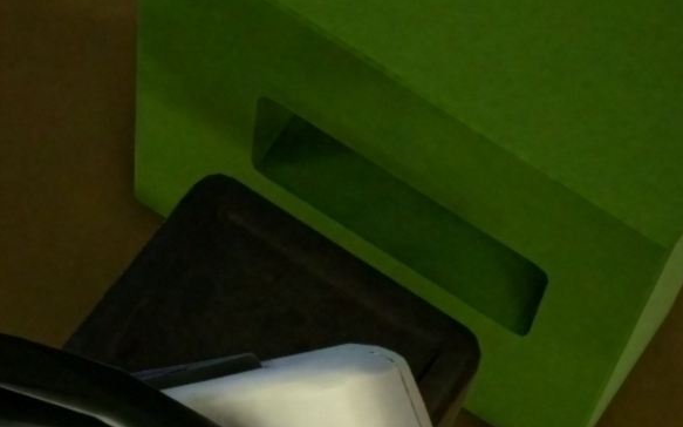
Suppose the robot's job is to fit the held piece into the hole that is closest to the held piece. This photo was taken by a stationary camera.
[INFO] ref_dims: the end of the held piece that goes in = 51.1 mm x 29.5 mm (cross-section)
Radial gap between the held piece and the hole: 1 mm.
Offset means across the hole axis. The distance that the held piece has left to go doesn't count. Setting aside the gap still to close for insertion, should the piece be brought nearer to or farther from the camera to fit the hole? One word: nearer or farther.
farther

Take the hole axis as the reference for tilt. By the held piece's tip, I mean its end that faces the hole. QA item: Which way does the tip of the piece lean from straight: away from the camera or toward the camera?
The tip leans 11° away from the camera.

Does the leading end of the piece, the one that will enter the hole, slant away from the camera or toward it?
away
